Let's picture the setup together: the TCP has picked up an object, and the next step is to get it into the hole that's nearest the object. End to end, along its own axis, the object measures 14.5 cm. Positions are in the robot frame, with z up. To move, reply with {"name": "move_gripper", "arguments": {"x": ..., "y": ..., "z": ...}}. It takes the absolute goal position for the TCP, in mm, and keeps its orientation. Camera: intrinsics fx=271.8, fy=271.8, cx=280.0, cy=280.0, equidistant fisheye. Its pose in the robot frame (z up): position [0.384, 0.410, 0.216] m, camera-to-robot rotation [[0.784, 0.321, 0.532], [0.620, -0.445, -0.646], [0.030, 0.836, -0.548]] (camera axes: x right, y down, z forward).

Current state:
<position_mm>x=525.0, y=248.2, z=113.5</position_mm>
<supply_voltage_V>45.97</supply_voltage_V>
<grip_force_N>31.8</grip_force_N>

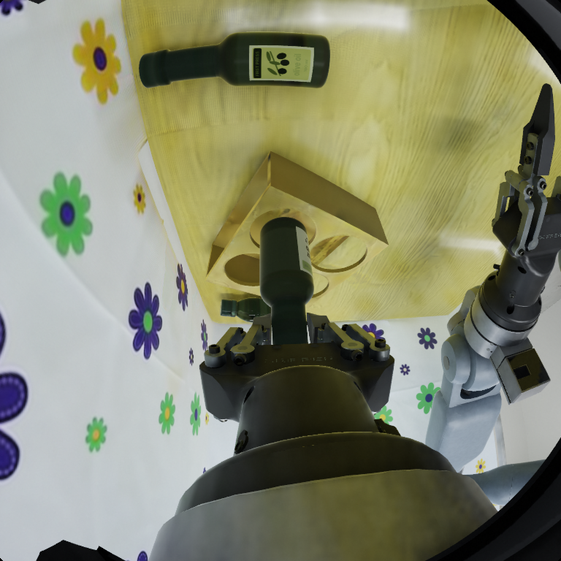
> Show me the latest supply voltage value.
45.97 V
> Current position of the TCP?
x=525.0, y=248.2, z=113.5
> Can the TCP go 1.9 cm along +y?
{"name": "move_gripper", "arguments": {"x": 525.0, "y": 267.2, "z": 113.5}}
